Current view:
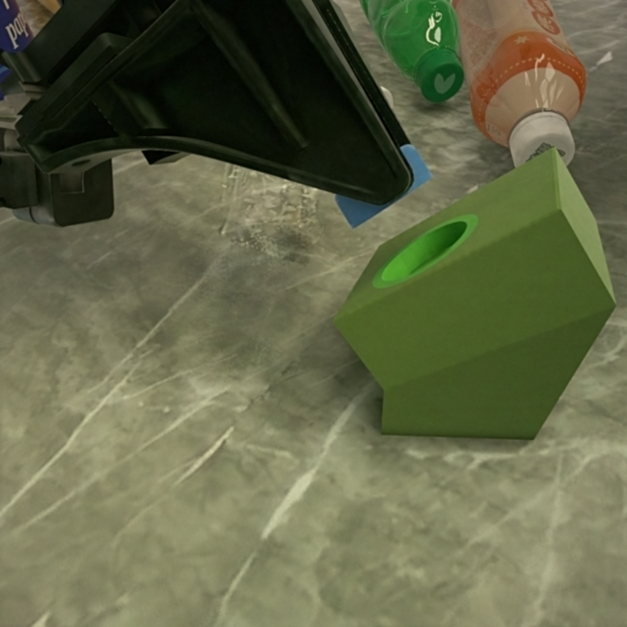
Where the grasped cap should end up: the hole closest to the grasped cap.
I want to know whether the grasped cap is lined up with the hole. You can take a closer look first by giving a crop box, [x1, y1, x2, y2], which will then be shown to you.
[330, 140, 540, 350]
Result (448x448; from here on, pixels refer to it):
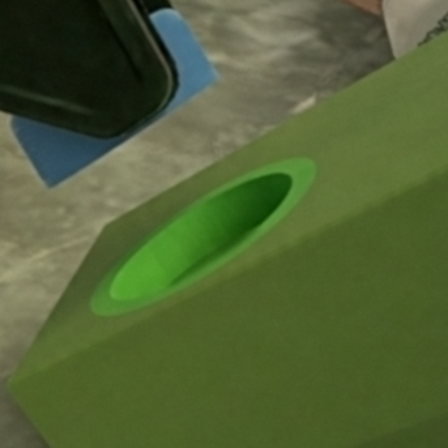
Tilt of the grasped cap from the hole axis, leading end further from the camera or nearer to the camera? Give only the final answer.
Nearer
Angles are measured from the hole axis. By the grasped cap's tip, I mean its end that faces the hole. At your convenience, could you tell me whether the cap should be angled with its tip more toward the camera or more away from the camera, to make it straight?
Away
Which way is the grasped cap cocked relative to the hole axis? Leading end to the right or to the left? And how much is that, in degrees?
Left, 1.7°
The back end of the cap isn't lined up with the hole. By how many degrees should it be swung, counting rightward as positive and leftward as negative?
-1.7°
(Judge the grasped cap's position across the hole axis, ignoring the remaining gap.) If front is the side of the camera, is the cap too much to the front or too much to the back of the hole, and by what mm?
Too much to the back, 7.7 mm.
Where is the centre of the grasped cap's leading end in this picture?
(131, 134)
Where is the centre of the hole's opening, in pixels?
(197, 235)
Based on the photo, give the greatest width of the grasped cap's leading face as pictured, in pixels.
204 px
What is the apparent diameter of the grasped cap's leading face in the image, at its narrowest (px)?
5 px
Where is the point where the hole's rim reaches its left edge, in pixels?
(110, 293)
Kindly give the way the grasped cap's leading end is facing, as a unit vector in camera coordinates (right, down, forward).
[0.55, 0.83, 0.12]
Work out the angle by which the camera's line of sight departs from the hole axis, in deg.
74.9°
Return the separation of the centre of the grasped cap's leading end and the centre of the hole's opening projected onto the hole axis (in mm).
18.7 mm
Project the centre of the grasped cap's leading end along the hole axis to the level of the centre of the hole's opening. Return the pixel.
(192, 225)
